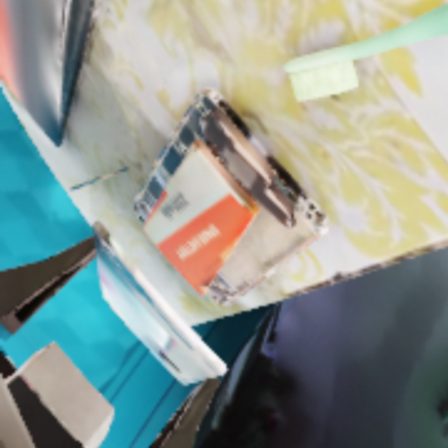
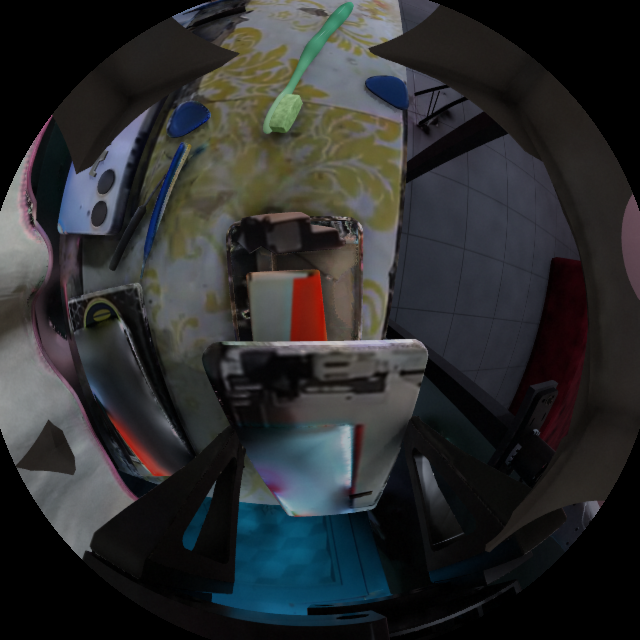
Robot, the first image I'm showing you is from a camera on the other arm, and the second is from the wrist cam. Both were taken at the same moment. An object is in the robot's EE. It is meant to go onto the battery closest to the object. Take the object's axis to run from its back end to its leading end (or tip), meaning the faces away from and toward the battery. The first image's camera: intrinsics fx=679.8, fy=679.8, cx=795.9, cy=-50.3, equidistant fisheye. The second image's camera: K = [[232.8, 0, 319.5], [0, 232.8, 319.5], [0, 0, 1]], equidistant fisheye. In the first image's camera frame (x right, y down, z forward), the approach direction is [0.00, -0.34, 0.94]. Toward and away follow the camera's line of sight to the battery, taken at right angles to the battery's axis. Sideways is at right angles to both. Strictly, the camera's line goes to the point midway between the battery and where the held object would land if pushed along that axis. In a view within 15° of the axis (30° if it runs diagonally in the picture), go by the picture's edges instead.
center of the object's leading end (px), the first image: (148, 316)
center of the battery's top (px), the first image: (194, 230)
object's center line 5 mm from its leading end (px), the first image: (142, 323)
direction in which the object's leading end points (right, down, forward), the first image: [0.15, -0.37, 0.91]
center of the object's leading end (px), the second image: (322, 467)
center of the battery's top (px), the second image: (297, 377)
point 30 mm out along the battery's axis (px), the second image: (298, 407)
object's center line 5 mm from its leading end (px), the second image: (323, 475)
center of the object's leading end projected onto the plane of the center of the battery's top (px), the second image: (315, 418)
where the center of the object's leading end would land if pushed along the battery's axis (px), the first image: (193, 262)

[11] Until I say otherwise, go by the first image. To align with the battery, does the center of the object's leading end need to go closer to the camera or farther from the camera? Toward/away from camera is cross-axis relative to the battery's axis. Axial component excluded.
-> closer

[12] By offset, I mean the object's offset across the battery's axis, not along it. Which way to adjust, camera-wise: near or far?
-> Near.

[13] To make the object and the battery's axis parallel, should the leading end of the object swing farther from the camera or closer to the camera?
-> farther

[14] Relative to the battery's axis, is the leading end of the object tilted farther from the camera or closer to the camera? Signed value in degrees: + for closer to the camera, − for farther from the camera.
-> 9

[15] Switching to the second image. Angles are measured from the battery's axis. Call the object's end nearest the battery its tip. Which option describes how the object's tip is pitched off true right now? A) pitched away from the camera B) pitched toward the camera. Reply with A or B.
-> B

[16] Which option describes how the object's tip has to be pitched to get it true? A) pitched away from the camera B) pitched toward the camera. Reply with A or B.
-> A
